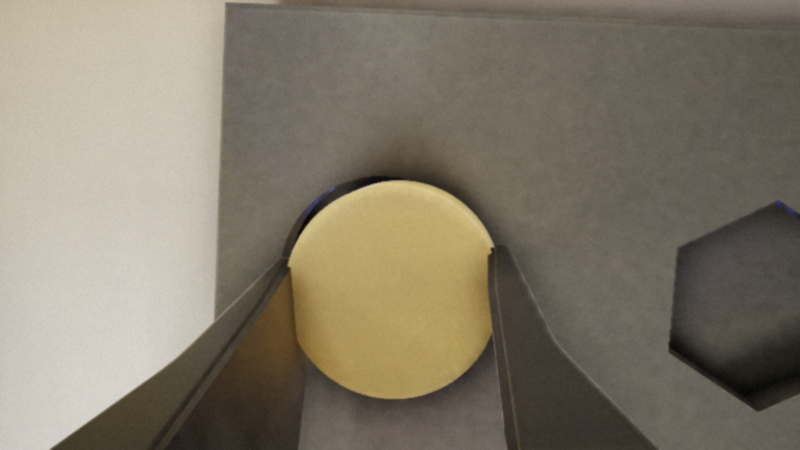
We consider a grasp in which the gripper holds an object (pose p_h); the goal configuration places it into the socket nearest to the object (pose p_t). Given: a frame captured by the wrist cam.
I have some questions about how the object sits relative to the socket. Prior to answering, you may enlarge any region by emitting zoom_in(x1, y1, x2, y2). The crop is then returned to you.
zoom_in(120, 0, 570, 450)
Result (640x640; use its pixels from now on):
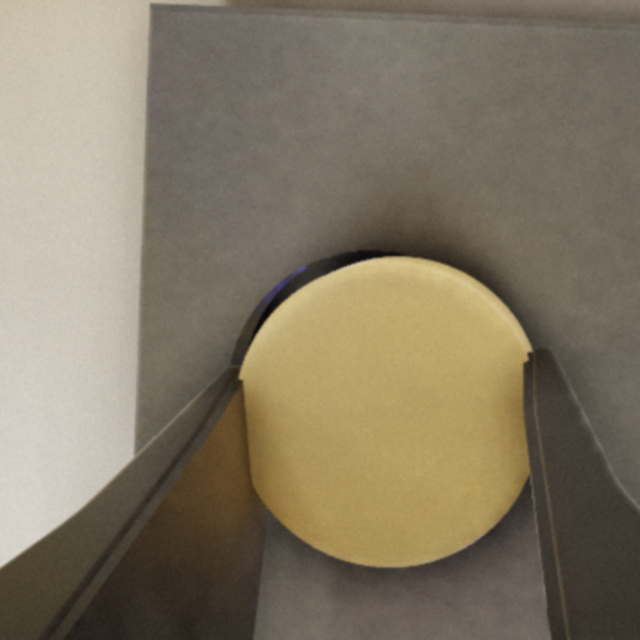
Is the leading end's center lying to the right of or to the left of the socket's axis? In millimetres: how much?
Right, 3.3 mm
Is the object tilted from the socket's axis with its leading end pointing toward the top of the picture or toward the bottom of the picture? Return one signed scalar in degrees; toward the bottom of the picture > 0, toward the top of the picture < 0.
0.1
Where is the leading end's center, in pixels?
(399, 398)
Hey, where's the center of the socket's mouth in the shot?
(371, 397)
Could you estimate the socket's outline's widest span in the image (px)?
293 px
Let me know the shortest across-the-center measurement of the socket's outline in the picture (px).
285 px
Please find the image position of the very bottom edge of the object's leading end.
(399, 536)
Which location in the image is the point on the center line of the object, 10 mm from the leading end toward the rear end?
(388, 412)
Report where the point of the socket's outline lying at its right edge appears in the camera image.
(518, 399)
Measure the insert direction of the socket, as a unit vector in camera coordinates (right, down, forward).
[0.11, -0.10, 0.99]
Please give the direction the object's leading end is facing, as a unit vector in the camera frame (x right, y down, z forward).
[0.11, -0.09, 0.99]
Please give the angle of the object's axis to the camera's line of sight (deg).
10.6 degrees
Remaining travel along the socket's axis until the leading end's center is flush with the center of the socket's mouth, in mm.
Unclear from nearly end-on: roughly 0 to 13 mm. A look from the side would help.
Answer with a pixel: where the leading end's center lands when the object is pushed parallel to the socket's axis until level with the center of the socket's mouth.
(399, 397)
